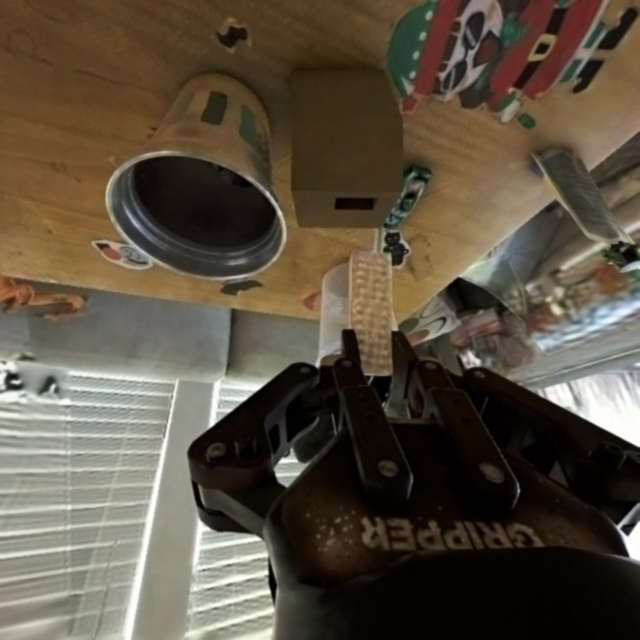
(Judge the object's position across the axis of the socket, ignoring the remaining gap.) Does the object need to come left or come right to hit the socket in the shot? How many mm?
Left, 9.2 mm

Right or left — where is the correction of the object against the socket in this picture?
Left

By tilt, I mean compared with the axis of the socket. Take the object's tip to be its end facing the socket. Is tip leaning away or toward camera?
away

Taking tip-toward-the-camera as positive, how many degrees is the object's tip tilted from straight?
-10 degrees
